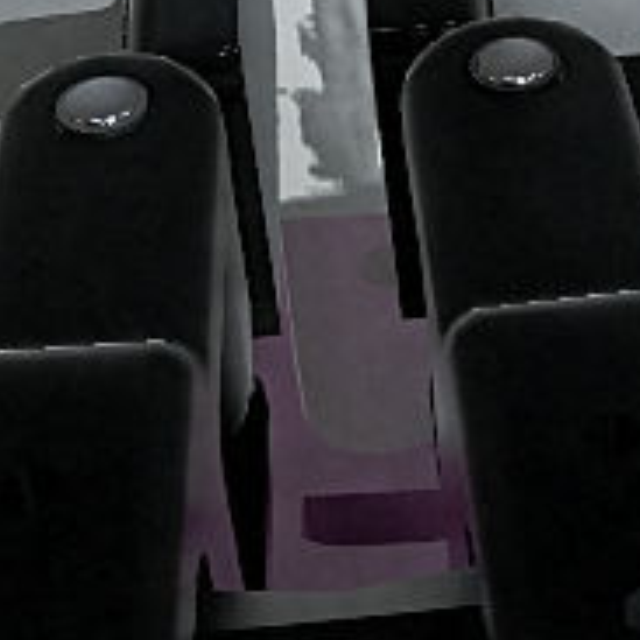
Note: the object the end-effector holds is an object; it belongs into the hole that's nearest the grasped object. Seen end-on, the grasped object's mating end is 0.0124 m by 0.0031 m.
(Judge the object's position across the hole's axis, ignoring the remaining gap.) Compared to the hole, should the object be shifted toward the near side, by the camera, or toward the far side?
Toward the near side, 2.2 mm.
